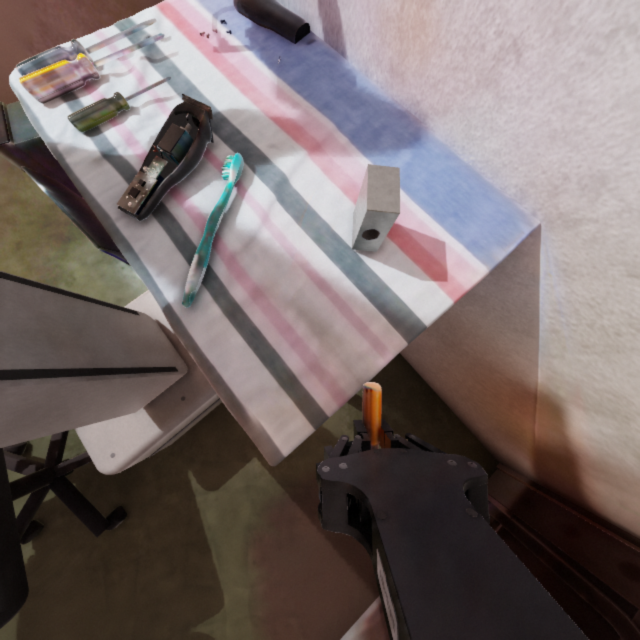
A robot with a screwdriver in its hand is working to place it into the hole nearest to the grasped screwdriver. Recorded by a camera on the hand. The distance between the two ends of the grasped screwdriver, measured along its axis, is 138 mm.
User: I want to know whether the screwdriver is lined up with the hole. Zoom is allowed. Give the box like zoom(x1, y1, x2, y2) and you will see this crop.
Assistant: zoom(230, 210, 510, 490)
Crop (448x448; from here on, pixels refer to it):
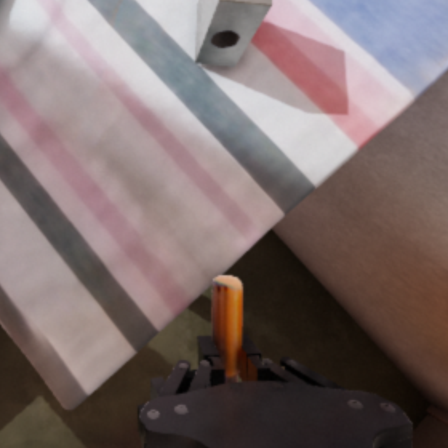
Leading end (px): [227, 277]
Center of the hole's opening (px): [225, 39]
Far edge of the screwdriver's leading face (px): [227, 273]
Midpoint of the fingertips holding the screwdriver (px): [223, 352]
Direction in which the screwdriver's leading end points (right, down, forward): [-0.01, -1.00, -0.04]
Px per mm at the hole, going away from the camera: 1.0
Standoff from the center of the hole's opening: 135.4 mm
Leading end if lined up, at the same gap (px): [220, 276]
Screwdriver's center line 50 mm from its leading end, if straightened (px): [225, 386]
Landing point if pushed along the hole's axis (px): [231, 41]
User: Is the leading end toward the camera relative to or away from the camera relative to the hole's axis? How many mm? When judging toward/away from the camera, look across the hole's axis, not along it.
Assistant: Away, 2.0 mm
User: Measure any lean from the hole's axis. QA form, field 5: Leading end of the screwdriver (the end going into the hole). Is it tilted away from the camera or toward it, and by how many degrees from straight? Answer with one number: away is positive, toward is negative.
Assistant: -15°
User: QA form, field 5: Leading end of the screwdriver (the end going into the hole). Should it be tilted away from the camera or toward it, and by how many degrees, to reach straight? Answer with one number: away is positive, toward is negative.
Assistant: 15°
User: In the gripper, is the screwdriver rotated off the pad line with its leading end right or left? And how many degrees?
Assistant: Right, 1°
